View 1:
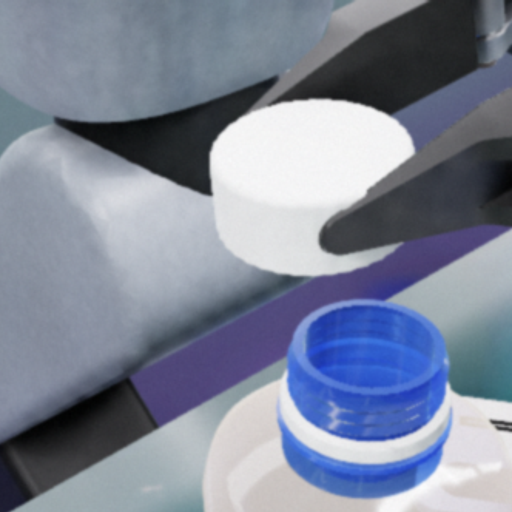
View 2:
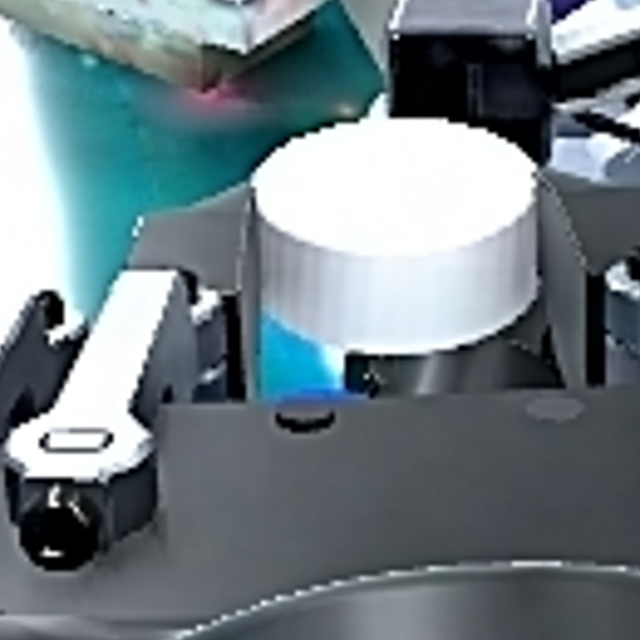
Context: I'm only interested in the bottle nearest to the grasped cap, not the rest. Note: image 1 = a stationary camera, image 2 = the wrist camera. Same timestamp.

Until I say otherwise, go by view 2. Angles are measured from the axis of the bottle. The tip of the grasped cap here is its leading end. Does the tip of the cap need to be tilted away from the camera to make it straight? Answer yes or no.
yes
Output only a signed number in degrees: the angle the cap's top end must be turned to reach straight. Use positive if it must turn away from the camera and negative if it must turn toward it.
-5
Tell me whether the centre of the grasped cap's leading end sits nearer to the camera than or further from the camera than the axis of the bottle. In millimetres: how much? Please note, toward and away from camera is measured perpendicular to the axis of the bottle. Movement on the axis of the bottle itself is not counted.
6.1 mm further
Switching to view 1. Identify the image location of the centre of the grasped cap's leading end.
[314, 217]
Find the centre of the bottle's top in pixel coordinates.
[369, 344]
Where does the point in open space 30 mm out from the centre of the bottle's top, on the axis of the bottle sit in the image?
[379, 212]
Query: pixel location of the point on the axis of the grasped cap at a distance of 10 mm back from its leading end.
[312, 171]
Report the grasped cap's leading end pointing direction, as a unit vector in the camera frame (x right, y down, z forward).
[0.05, 0.76, 0.64]
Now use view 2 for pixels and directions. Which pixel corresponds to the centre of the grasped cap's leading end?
[398, 280]
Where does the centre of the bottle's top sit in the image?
[317, 456]
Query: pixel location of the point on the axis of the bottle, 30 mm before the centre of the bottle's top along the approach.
[304, 276]
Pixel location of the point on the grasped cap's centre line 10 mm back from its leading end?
[395, 212]
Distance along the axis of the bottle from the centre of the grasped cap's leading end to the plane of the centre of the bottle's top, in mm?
24.4 mm
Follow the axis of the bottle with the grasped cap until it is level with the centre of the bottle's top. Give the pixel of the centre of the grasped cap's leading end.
[403, 423]
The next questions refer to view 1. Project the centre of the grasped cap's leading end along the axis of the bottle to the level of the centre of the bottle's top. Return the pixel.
[310, 321]
